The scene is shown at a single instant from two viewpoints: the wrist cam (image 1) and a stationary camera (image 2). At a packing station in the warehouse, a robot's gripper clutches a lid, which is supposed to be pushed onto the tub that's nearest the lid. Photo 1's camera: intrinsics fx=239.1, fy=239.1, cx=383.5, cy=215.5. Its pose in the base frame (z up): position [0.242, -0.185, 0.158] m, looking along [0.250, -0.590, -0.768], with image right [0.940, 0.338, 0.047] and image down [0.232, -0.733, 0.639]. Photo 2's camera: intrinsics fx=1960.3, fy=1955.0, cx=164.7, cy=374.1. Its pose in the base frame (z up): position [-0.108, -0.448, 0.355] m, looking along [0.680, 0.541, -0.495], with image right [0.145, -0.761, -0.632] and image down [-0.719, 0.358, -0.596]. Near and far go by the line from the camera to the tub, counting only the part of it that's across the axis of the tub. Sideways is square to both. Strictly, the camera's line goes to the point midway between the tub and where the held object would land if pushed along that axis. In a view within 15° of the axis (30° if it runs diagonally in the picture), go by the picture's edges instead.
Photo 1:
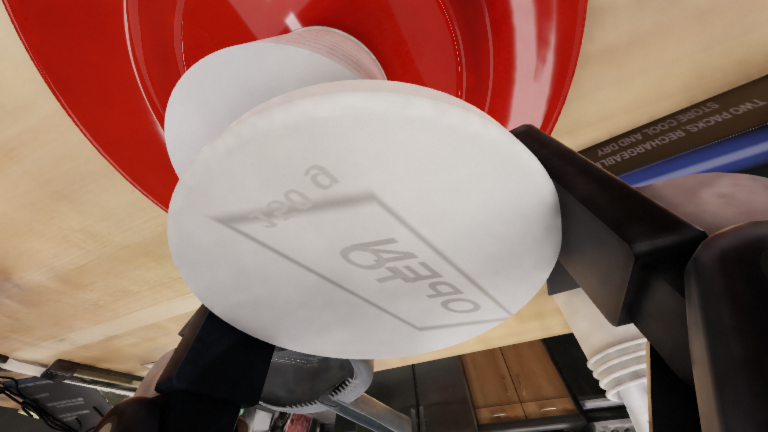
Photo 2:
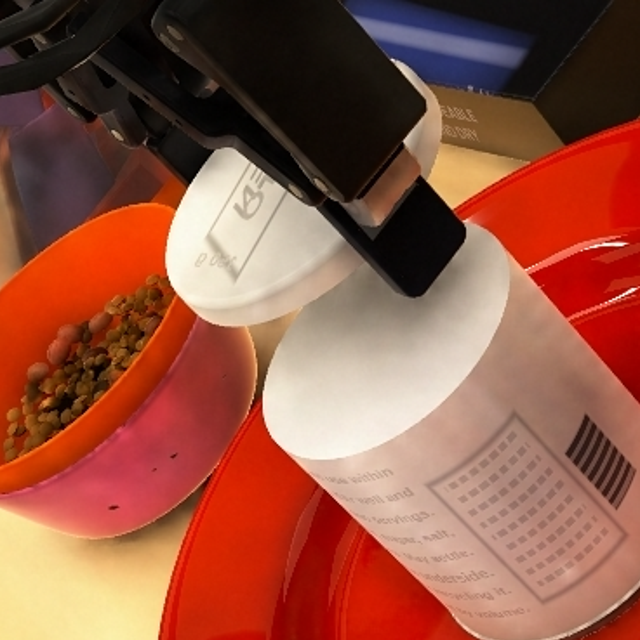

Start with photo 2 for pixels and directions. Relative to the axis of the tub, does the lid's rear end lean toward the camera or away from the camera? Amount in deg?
Toward, 1°

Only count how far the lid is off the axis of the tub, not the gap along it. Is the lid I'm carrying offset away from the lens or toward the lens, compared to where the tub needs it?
It's offset away from the lens.

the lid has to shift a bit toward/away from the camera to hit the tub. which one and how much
toward, 22 mm
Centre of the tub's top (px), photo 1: (297, 180)
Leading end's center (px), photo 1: (371, 259)
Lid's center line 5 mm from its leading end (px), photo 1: (371, 275)
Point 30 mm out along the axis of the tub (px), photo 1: (266, 249)
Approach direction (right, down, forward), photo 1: [-0.05, -0.64, 0.77]
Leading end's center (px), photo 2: (308, 199)
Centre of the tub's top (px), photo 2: (381, 336)
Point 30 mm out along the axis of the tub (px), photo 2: (308, 260)
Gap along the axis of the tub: 29 mm
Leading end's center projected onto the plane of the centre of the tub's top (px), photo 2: (378, 273)
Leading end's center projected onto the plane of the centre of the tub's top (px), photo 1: (371, 192)

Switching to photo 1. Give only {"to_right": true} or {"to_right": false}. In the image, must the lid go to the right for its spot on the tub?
{"to_right": false}

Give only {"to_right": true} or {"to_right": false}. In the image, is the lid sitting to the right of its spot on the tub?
{"to_right": true}
